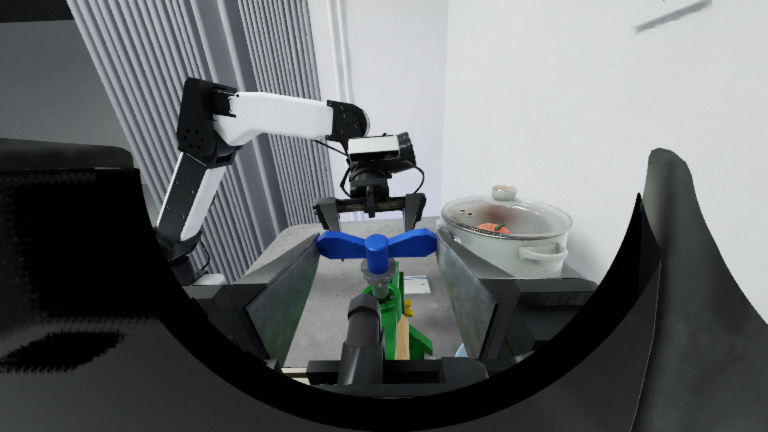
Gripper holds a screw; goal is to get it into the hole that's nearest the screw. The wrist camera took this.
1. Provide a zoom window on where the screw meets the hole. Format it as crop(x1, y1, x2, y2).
crop(330, 230, 430, 330)
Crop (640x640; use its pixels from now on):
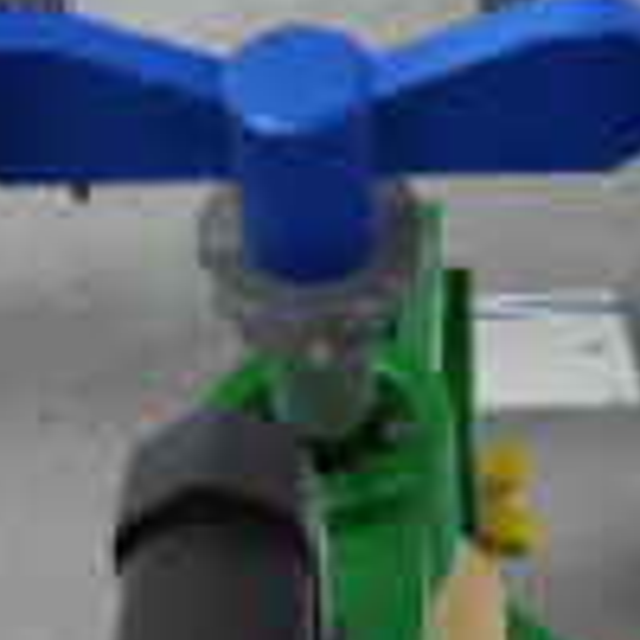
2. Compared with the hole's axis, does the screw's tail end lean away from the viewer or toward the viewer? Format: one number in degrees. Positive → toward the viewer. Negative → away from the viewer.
15
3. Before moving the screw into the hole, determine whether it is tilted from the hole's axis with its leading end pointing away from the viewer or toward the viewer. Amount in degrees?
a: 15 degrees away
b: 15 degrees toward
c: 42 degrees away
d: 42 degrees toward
a
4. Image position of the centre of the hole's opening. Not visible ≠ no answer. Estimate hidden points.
[325, 409]
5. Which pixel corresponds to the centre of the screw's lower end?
[324, 402]
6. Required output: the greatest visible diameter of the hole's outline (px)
171 px
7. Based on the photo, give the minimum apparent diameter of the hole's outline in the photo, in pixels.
115 px
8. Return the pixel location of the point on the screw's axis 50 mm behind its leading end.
[299, 89]
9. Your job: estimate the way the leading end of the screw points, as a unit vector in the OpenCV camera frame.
[0.04, 0.80, 0.60]
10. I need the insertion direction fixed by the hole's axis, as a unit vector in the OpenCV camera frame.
[0.05, 0.93, 0.36]
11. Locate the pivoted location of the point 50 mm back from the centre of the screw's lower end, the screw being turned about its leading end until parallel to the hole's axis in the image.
[296, 13]
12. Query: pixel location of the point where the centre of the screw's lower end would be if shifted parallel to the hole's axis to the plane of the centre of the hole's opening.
[326, 420]
